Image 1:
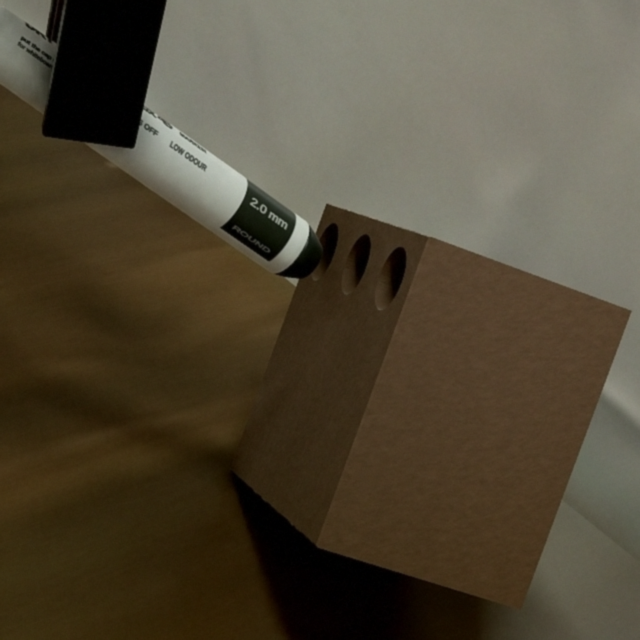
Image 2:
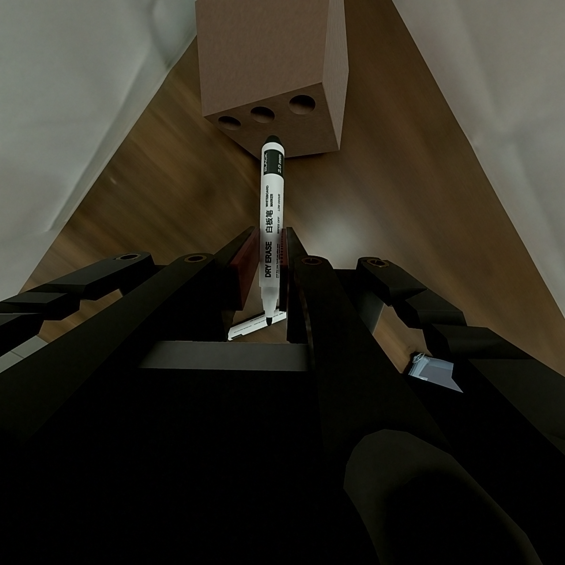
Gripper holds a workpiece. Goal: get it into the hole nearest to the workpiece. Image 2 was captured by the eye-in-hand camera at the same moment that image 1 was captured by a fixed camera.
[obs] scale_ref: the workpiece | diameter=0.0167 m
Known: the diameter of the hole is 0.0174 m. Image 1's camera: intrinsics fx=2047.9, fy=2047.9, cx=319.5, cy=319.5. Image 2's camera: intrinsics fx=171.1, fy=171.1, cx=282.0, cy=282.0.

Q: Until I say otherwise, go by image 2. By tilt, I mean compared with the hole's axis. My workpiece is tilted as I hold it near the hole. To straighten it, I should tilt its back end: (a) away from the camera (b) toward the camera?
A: a

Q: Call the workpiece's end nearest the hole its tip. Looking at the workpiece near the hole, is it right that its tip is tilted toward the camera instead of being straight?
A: No

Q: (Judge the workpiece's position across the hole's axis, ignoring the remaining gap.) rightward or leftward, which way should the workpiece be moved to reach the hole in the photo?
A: leftward

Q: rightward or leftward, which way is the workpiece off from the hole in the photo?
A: rightward
